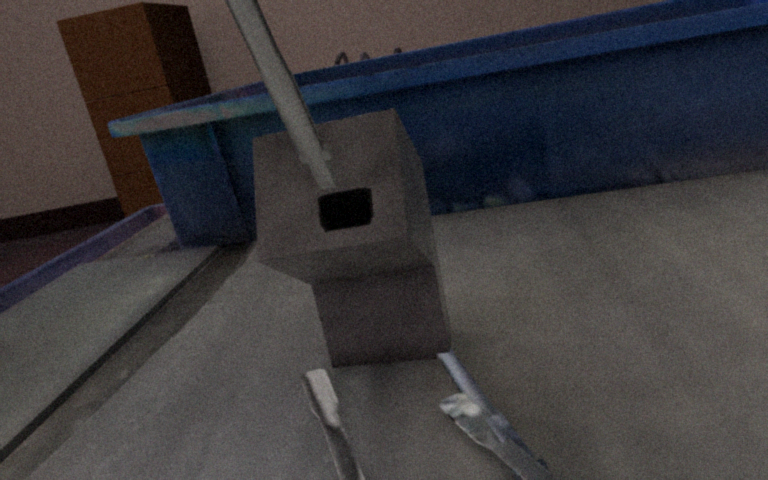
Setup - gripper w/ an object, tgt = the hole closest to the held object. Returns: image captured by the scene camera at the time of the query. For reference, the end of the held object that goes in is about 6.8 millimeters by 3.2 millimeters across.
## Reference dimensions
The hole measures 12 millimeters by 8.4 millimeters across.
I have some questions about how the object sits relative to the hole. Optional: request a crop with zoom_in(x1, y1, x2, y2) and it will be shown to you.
zoom_in(270, 90, 480, 300)
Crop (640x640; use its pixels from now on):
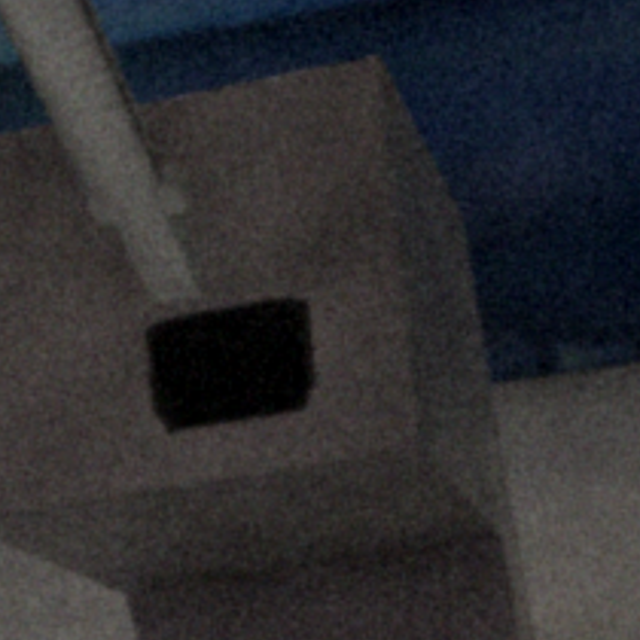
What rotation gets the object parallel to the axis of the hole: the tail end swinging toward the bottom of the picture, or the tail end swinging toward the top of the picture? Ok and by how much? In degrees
24 deg down
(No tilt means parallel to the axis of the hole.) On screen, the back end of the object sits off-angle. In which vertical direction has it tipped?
Up
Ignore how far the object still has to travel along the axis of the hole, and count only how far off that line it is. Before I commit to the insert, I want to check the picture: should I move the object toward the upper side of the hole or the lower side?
Move it toward the lower side in the picture.
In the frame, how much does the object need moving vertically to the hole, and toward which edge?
5.6 mm, toward the bottom edge
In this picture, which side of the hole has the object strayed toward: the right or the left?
It has strayed toward the left.
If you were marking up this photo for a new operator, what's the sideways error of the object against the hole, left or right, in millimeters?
Left, 3.3 mm
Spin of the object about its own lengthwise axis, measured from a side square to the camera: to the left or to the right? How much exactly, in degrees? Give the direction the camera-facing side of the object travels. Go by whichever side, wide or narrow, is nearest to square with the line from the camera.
23 deg left
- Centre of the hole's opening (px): (230, 364)
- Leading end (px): (178, 287)
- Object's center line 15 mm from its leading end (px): (112, 144)
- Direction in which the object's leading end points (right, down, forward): [0.24, 0.60, 0.77]
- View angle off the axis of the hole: 24 deg
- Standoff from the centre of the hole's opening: 2.9 mm
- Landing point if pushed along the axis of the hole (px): (190, 298)
